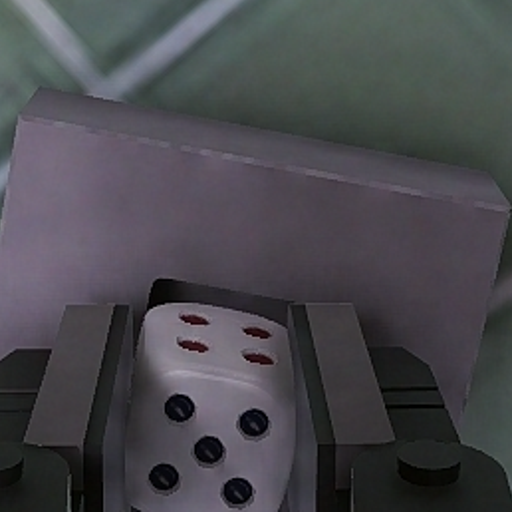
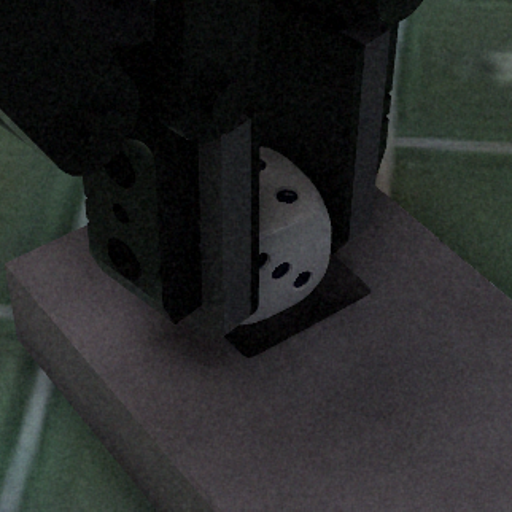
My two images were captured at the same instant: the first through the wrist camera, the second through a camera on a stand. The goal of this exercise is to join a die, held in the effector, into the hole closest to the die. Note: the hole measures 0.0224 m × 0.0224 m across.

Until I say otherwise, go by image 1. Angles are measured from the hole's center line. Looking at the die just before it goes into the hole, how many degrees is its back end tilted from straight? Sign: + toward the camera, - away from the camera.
-3°
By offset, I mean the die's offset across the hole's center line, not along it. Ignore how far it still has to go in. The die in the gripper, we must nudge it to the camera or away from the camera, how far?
Away from the camera, 1.6 mm.
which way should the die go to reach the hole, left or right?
right
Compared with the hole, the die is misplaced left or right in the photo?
Left
